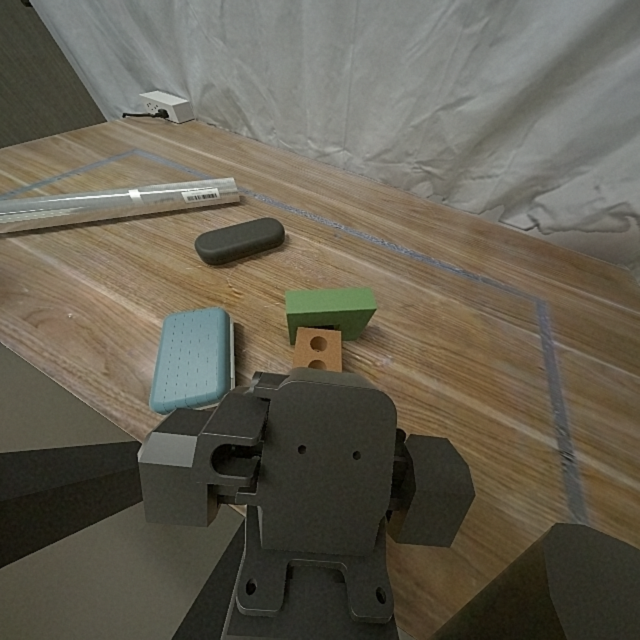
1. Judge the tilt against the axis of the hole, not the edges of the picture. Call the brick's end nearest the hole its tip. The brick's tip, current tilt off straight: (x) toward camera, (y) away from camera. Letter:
y
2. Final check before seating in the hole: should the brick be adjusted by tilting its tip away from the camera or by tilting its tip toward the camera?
It should be adjusted by tilting its tip 6.9° toward the camera.
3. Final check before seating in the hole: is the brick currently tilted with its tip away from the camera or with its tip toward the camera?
It is tilted with its tip 6.9° away from the camera.
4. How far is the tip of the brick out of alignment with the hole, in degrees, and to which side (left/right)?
9.3 degrees, right
